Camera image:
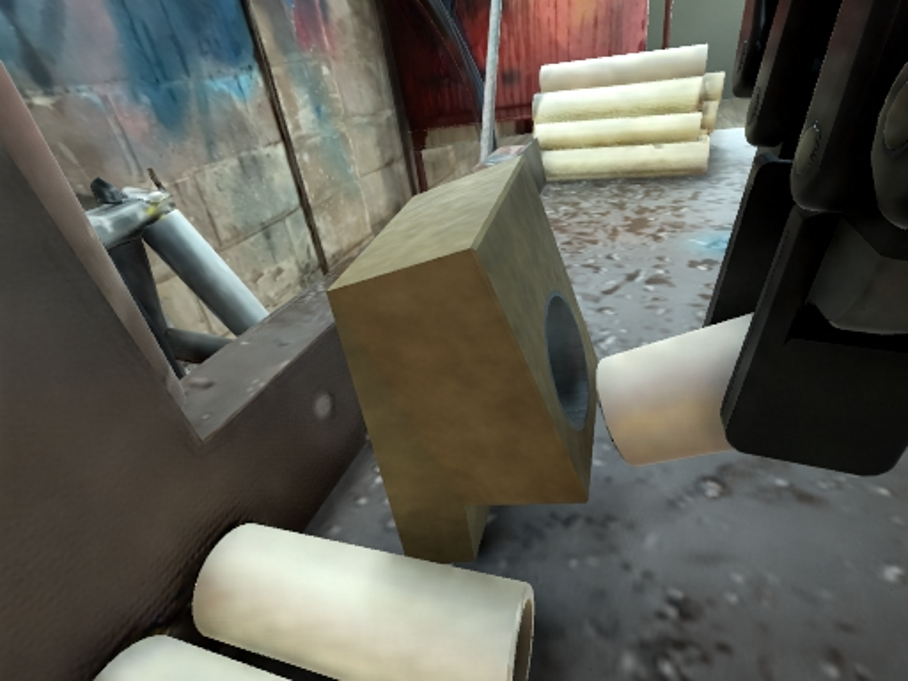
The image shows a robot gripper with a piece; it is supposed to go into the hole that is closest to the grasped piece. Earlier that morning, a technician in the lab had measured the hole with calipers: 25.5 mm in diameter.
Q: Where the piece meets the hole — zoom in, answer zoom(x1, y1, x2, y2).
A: zoom(430, 220, 830, 620)
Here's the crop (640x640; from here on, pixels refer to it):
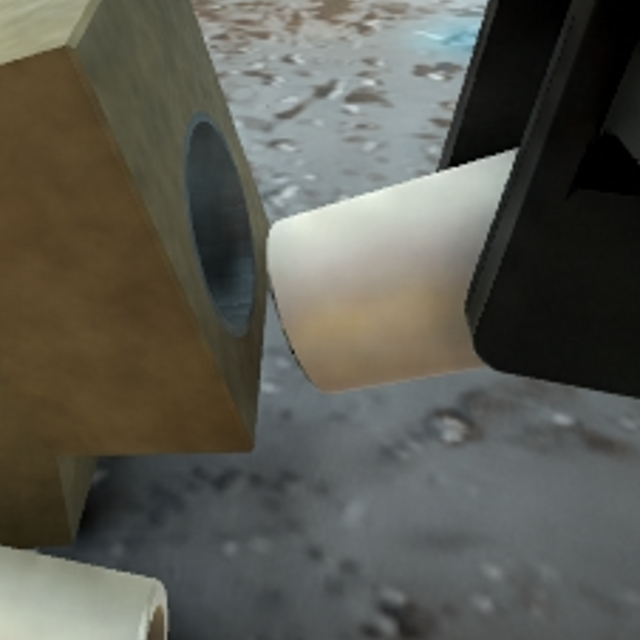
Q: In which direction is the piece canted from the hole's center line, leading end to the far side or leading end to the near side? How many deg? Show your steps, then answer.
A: If it were straight, the piece would be seen about 79° from end-on
It's seen about 73° from end-on
Its rear end leans 79 - 73 = 6° to the near side, so its leading end points to the far side
Answer: 6° to the far side
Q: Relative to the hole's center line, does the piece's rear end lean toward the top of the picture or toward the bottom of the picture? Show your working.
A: Leading end at (302, 305)
10 mm back along its center line: (384, 286)
If it were straight, that would be at (388, 296)
The difference has a component of 11.1 px toward the top of the picture
At about 8.48 px/mm, that's 11.1 / 8.48 = 1.3 mm
Its rear end leans asin(1.3 / 10) = 7° that way, so its leading end points toward the bottom of the picture
Answer: up
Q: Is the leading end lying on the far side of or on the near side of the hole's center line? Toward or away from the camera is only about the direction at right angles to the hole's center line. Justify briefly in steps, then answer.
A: Leading end at (302, 305), hole at (223, 222)
Gap along the axis ≈ 6.3 mm
Pushed straight in, it lands at (252, 310)
Its miss has a component of 14.7 px to the far side
Scale that way ≈ 2.02 px/mm
Offset = 14.7 / 2.02 = 7.3 mm
Answer: far side
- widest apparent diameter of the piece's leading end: 180 px
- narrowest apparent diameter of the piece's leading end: 53 px
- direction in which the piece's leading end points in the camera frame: [-0.79, 0.31, 0.53]
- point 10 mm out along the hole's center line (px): (306, 208)
